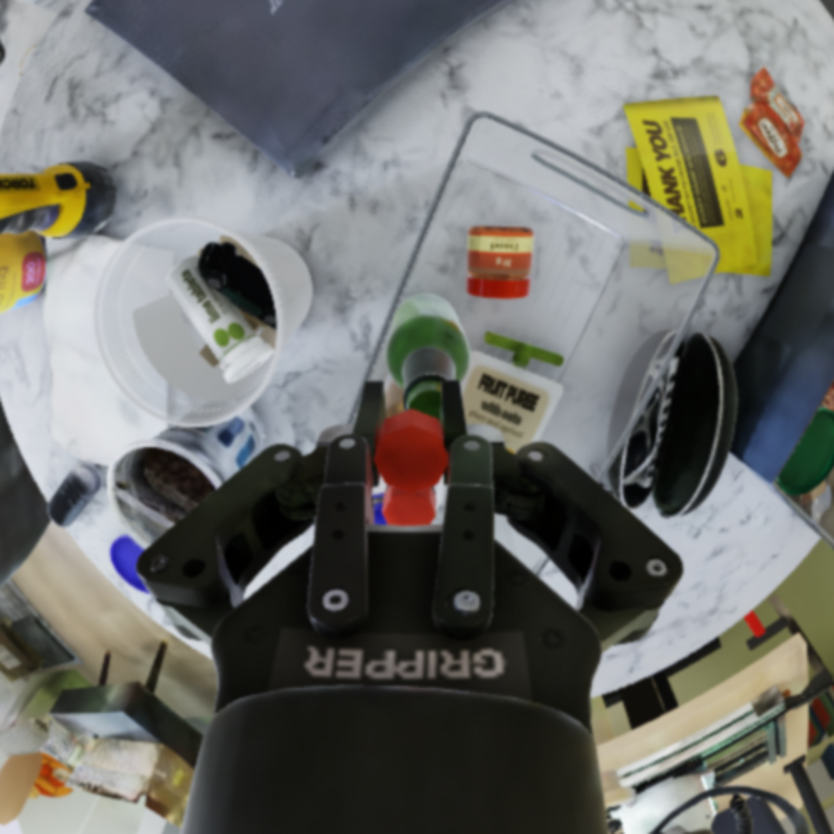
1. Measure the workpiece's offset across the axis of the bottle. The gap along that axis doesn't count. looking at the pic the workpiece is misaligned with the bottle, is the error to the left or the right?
to the left
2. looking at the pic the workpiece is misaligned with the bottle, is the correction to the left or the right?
to the right
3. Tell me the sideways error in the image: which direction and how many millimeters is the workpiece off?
Left, 7 mm
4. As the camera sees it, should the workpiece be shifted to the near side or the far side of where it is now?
the far side
